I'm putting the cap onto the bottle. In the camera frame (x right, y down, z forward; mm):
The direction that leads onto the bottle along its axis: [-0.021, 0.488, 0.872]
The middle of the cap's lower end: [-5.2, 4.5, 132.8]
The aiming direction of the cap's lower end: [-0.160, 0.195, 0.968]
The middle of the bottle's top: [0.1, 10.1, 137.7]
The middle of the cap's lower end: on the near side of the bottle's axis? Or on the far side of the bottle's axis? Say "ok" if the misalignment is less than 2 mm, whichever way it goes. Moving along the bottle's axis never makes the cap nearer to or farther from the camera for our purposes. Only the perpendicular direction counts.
far side
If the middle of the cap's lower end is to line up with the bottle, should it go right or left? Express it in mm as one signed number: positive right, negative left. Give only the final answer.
5.5
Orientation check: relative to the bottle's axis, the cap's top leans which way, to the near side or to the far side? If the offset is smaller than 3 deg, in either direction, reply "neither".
near side
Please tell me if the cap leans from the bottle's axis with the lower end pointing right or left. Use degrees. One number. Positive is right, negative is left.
-8
